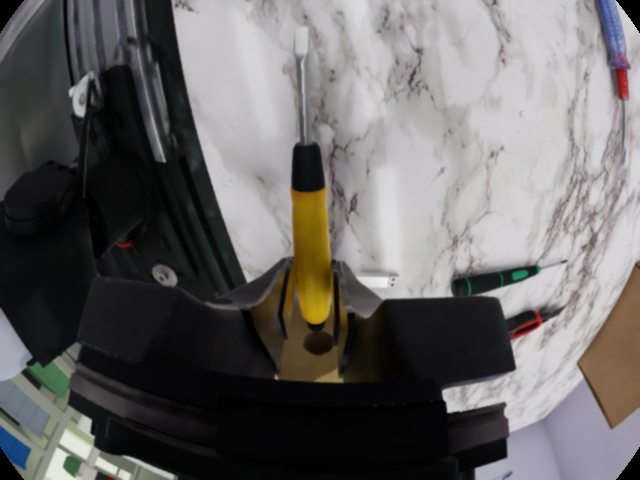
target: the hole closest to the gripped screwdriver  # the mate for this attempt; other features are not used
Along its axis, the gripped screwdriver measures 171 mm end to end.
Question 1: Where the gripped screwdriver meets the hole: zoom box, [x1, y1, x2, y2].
[230, 230, 390, 390]
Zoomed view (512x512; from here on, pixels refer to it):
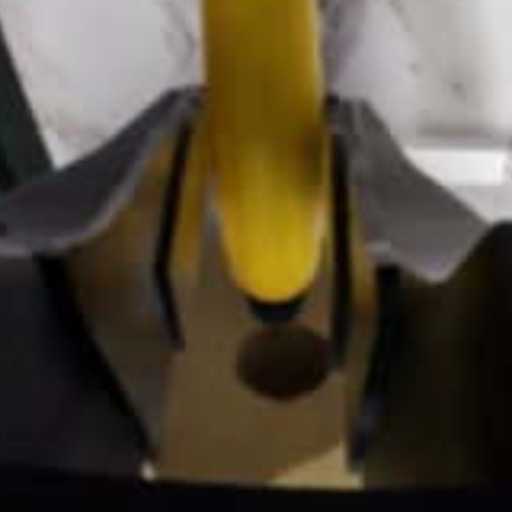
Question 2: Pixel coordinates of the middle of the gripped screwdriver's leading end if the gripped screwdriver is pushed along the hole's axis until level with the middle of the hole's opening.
(282, 359)
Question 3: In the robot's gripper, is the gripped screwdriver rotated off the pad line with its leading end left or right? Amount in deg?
1° right
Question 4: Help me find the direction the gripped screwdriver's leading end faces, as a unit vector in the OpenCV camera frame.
[0.03, 0.82, 0.57]
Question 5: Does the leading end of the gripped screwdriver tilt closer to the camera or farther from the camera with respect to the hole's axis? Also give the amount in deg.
5° farther
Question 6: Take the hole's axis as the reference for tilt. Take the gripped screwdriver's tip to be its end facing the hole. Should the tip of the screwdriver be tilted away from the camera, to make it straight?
No
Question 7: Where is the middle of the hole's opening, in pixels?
(283, 360)
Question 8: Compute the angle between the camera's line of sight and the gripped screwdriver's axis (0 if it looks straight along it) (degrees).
36
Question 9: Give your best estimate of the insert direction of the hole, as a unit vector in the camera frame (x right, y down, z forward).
[0.07, 0.87, 0.50]
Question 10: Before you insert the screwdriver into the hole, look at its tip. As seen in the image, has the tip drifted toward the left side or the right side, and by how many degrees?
The left side, 2 degrees
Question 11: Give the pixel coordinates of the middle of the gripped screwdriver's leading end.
(276, 311)
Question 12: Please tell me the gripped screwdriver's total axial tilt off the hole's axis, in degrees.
6
